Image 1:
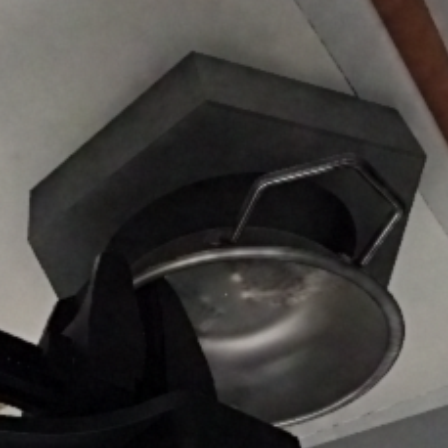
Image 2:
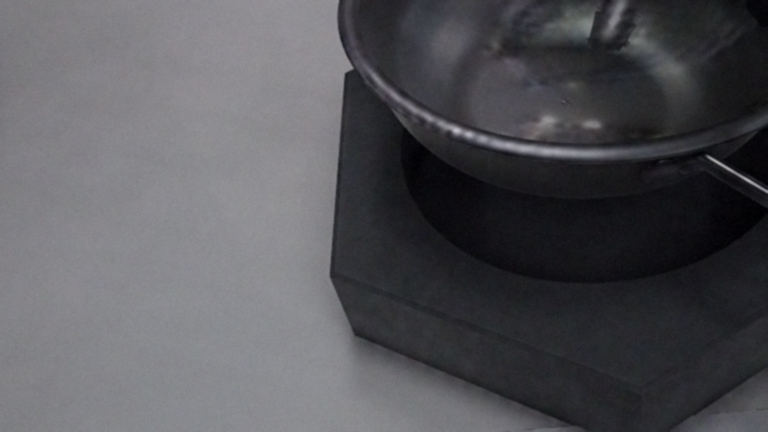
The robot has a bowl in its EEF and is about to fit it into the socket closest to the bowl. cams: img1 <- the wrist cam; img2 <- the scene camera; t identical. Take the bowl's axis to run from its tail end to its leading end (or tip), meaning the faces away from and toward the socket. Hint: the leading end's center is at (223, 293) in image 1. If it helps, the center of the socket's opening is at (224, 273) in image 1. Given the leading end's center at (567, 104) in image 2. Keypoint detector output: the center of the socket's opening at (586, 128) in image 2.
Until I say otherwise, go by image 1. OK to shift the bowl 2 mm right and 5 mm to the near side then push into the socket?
Not yet. Tilt the bowl's tail end 5 degrees right and 5 degrees to the far side, pivoting on its leading end. Then make that move, and push it straight in.
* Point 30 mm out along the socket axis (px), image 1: (242, 346)
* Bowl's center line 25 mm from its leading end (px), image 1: (230, 352)
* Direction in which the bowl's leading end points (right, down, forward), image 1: [0.04, -0.77, 0.64]
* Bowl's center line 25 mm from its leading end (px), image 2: (575, 10)
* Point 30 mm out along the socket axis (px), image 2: (583, 21)
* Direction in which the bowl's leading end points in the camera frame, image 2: [0.09, 0.68, 0.72]
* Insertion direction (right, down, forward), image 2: [0.20, 0.64, 0.74]
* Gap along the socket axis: 5 mm
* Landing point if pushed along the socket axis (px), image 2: (567, 119)
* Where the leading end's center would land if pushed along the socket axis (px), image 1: (221, 282)
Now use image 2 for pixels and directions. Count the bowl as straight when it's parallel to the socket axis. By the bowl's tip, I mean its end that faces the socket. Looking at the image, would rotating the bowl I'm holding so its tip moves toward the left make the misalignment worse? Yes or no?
Yes
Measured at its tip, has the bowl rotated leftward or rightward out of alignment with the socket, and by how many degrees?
Leftward, 6°
